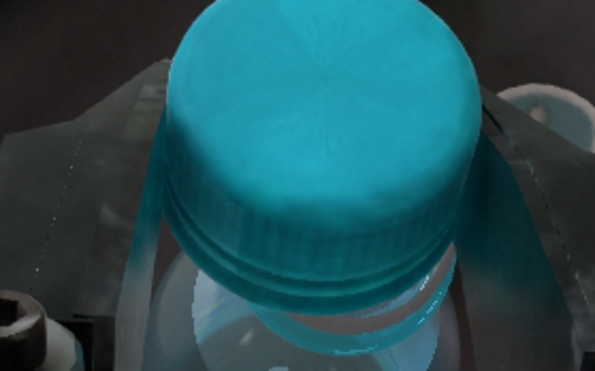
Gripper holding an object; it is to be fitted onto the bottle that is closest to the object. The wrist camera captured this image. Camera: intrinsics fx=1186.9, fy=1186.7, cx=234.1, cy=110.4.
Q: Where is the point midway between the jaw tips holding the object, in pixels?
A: [309, 95]
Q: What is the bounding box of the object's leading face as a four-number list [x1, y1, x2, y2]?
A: [157, 56, 462, 318]
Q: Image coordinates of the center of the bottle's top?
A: [353, 205]
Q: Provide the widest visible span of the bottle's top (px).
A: 210
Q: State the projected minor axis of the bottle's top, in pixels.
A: 197
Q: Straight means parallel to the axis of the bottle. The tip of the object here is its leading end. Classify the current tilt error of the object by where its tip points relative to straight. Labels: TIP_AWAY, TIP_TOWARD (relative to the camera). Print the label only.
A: TIP_TOWARD
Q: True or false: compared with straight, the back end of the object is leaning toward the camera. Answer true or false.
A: false
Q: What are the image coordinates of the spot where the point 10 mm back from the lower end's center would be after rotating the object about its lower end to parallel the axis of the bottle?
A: [317, 146]
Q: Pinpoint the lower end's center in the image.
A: [310, 177]
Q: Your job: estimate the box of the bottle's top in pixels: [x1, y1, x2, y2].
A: [251, 109, 457, 308]
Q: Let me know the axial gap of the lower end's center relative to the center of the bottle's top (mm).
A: 13.6
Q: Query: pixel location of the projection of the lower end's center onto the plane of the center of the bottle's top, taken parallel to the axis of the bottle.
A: [302, 213]
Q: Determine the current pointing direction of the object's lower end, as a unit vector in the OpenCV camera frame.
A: [-0.04, 0.57, 0.82]
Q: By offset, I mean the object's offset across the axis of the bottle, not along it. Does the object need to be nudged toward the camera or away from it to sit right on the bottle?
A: Away from it
